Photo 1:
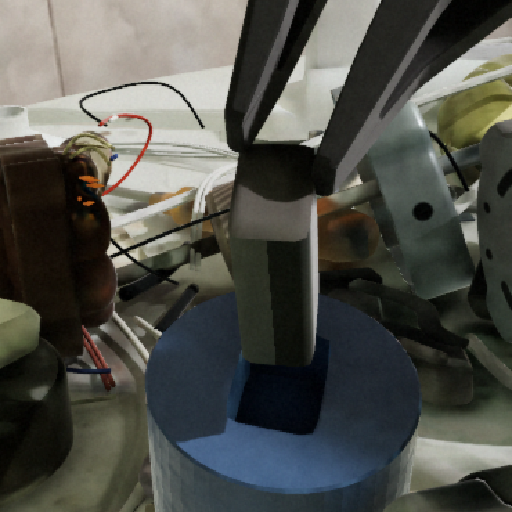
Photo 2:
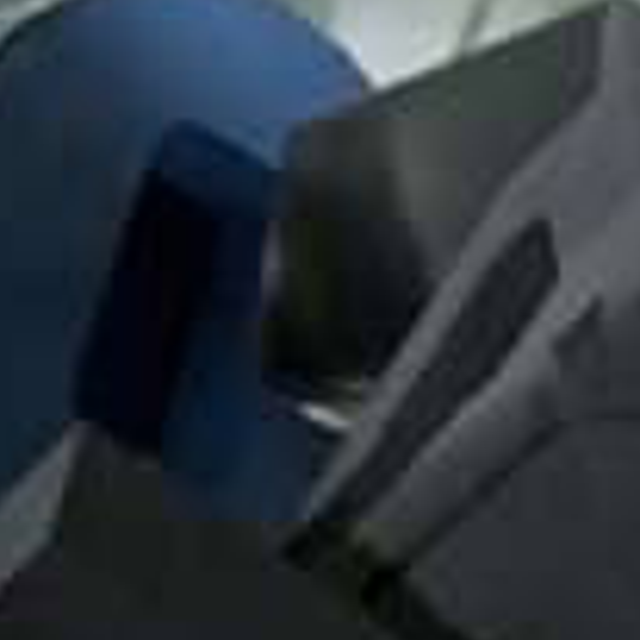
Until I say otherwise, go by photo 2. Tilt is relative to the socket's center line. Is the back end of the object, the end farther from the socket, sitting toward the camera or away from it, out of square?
Away from it
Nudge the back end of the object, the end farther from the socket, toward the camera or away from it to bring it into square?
Toward the camera
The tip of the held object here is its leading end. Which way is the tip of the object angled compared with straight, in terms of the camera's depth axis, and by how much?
Toward the camera, 7°
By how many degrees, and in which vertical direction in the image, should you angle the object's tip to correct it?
7° up
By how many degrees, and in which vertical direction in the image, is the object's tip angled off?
7° down
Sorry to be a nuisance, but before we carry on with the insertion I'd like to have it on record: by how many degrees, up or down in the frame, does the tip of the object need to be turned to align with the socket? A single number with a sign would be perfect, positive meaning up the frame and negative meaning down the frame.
+7°
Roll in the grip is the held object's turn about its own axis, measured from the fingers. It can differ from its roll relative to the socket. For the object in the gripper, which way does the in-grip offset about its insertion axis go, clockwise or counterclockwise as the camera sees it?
counterclockwise
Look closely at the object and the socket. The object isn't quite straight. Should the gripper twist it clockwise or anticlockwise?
clockwise
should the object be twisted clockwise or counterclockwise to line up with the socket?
clockwise
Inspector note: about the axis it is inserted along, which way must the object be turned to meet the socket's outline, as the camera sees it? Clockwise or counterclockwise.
clockwise
